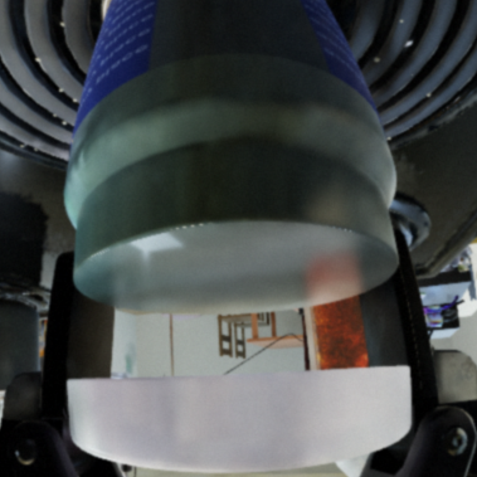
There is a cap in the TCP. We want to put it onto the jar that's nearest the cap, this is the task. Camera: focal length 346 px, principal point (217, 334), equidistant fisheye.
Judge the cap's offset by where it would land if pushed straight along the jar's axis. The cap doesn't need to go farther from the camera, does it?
No, it doesn't.
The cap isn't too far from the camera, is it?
Yes, it is.
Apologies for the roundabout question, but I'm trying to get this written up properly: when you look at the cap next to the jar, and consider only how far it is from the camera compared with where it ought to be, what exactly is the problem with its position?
It's too far from the camera
